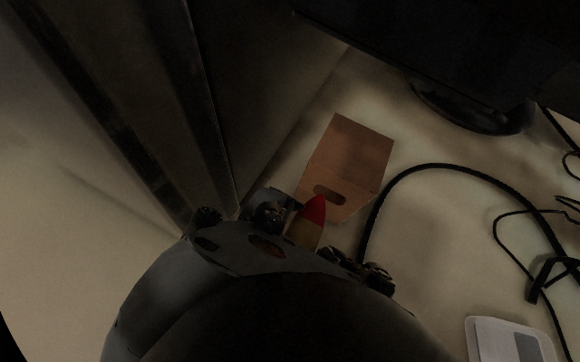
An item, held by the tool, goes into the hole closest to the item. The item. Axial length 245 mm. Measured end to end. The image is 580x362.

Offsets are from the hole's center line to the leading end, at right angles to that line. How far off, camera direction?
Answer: 18.6 mm too close to the camera.
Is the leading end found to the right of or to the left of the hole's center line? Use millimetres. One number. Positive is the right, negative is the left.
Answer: -5.7
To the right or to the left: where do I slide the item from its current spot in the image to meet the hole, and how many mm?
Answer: To the right, 5.7 mm
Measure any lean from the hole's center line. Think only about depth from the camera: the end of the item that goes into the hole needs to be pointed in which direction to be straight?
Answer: Away from the camera
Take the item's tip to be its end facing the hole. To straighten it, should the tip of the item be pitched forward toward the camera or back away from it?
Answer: The tip should be pitched back away from the camera.
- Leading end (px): (321, 194)
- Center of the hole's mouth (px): (329, 195)
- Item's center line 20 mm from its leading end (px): (311, 217)
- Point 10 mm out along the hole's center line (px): (325, 204)
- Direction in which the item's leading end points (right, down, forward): [0.44, -0.81, 0.37]
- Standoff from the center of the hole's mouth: 12.4 mm
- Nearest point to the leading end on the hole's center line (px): (324, 207)
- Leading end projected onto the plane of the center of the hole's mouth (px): (327, 182)
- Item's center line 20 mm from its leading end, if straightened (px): (311, 216)
